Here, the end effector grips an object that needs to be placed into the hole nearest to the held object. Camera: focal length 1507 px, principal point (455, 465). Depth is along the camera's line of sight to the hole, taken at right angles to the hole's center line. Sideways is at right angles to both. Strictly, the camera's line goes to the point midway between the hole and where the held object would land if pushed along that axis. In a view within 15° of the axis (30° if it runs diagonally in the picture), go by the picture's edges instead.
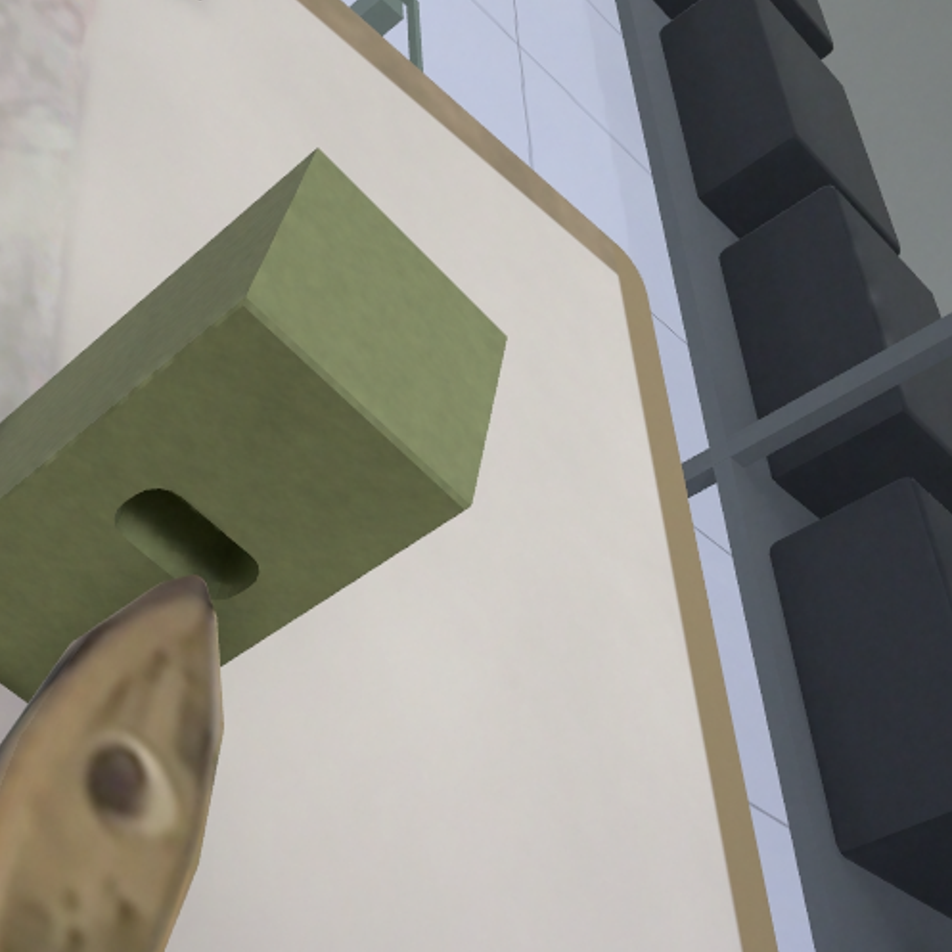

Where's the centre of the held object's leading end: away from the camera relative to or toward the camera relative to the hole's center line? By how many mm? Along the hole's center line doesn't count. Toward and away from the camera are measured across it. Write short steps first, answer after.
Leading end at (189, 585), hole at (186, 546)
Gap along the axis ≈ 11.0 mm
Pushed straight in, it lands at (215, 524)
Its miss has a component of 30.9 px toward the camera
Scale that way ≈ 5.95 px/mm
Offset = 30.9 / 5.95 = 5.2 mm
Answer: Toward, 5.2 mm
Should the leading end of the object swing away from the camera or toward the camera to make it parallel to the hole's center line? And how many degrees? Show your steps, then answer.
If it were straight, the object would be seen about 46° from end-on
It's seen about 43° from end-on
Its tail end leans 46 - 43 = 3° toward the camera, so its leading end points away from the camera
Answer: Toward, 3°
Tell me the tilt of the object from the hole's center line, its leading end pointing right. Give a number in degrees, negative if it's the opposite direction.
-1
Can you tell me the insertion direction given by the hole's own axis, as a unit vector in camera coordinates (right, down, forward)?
[0.14, -0.61, 0.78]
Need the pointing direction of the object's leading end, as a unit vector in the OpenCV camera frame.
[0.10, -0.58, 0.81]
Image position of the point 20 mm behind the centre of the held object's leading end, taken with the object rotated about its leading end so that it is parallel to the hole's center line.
(136, 713)
